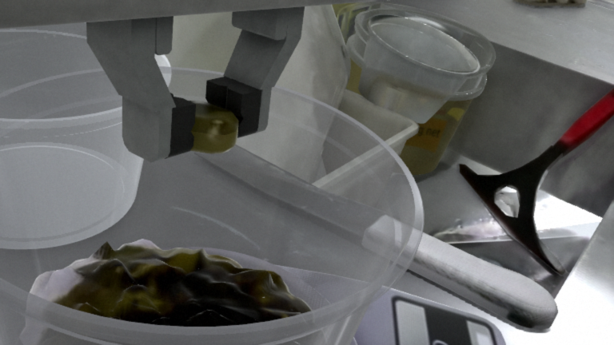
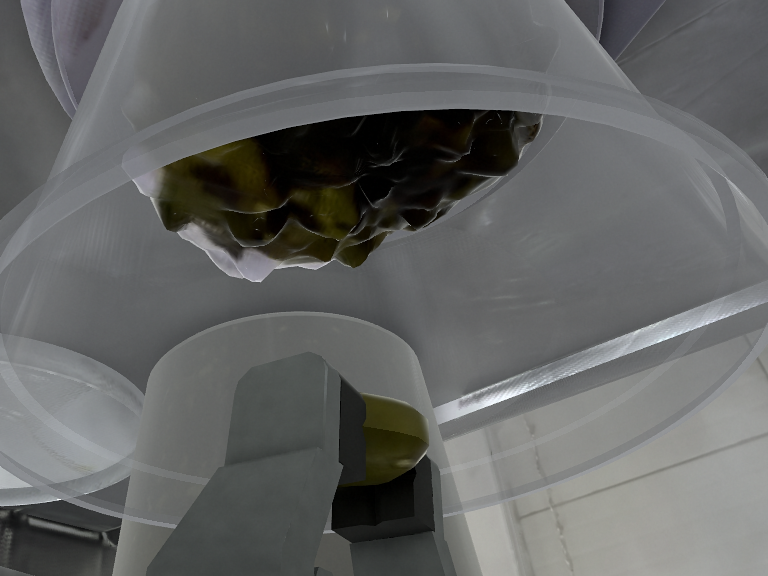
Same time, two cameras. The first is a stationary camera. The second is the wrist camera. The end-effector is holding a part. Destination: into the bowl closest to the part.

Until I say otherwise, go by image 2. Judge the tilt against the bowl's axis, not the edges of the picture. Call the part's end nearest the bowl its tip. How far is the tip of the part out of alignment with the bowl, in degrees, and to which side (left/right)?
8 degrees, right

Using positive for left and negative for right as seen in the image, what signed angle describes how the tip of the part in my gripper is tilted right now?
-8°

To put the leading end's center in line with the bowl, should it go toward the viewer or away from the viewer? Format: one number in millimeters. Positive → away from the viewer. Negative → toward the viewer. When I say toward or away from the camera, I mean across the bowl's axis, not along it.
+4.1

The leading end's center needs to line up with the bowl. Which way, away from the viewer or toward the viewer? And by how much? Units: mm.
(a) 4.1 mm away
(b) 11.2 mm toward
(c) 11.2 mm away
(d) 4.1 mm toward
a

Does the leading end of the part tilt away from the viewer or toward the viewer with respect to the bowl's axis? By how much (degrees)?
0°
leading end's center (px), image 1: (199, 140)
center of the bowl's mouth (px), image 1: (193, 160)
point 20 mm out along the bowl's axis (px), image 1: (198, 106)
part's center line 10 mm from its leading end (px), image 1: (200, 112)
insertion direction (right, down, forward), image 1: [-0.17, 0.85, 0.51]
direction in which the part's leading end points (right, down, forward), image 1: [-0.12, 0.91, 0.40]
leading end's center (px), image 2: (351, 418)
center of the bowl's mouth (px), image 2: (387, 407)
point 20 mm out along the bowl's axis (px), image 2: (402, 505)
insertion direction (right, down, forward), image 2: [-0.13, -0.80, 0.58]
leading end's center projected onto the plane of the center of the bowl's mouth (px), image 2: (350, 403)
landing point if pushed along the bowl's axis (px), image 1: (198, 148)

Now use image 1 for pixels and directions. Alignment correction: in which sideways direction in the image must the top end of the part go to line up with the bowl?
Right

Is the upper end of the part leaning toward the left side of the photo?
Yes

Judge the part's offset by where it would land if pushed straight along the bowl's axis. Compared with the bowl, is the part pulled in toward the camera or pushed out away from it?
Pushed out
